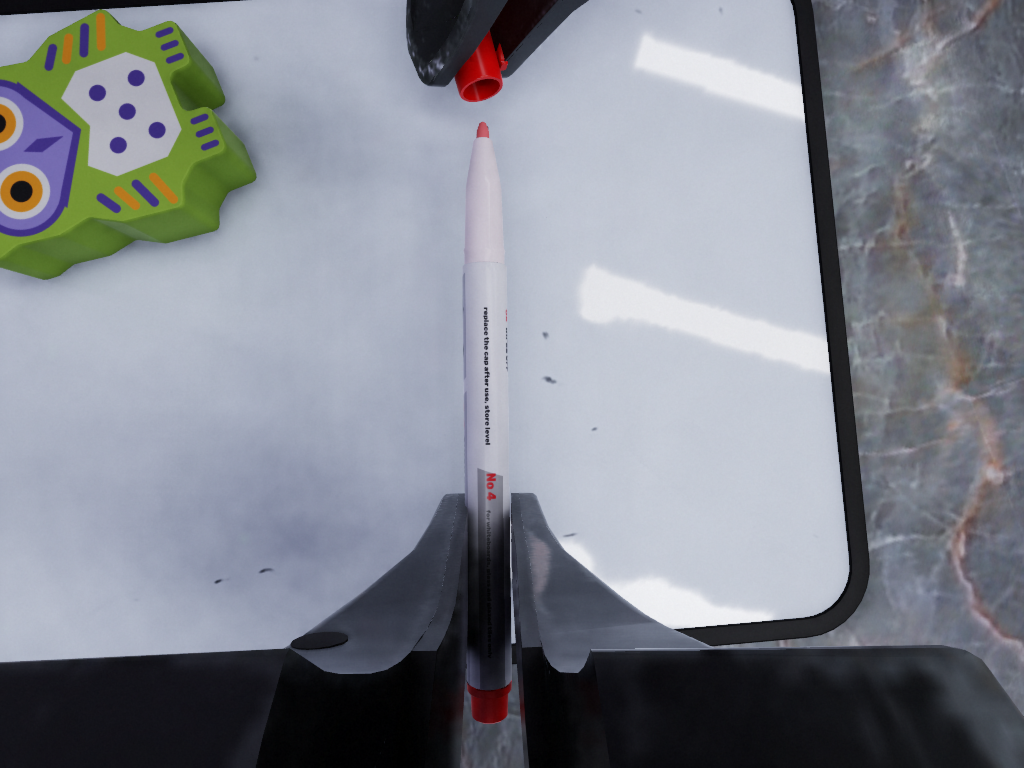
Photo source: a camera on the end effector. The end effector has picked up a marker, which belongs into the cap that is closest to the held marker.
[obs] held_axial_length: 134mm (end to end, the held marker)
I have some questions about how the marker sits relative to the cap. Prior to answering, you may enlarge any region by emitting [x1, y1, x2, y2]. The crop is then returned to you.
[360, 40, 590, 270]
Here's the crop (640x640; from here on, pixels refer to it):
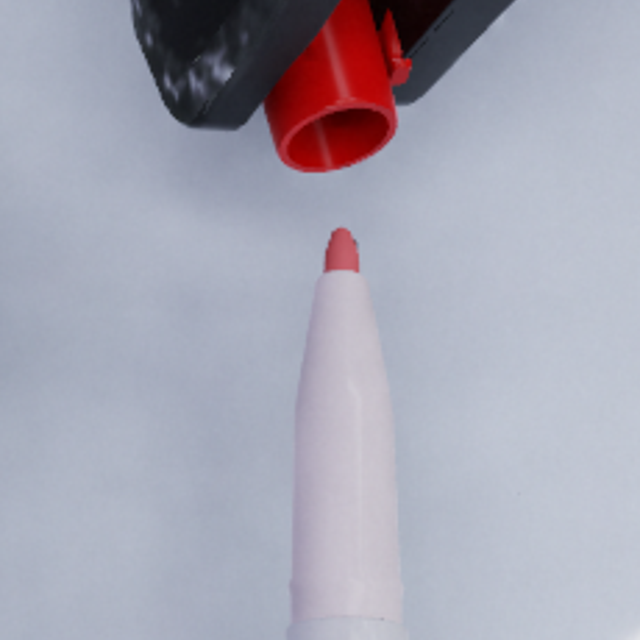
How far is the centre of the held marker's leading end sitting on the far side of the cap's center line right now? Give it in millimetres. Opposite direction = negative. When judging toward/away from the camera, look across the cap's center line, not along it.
-3
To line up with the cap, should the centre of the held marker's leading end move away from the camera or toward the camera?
Away
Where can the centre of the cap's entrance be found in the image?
[338, 138]
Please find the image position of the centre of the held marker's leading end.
[342, 229]
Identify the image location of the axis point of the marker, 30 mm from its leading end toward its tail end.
[346, 596]
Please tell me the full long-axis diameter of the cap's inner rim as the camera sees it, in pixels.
106 px
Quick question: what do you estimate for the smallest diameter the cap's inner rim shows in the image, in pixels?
53 px
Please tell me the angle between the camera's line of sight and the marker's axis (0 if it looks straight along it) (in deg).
66°
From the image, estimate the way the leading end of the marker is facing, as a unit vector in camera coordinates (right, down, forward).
[-0.01, -1.00, 0.01]
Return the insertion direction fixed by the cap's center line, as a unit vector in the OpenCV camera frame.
[-0.26, -0.97, 0.02]
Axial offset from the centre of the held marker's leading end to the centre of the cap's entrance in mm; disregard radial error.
9 mm
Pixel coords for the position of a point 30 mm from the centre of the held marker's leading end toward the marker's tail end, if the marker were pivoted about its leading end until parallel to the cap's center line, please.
[438, 582]
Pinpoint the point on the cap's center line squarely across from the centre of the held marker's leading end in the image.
[365, 238]
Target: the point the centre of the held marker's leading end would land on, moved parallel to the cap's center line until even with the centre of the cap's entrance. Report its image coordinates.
[314, 127]
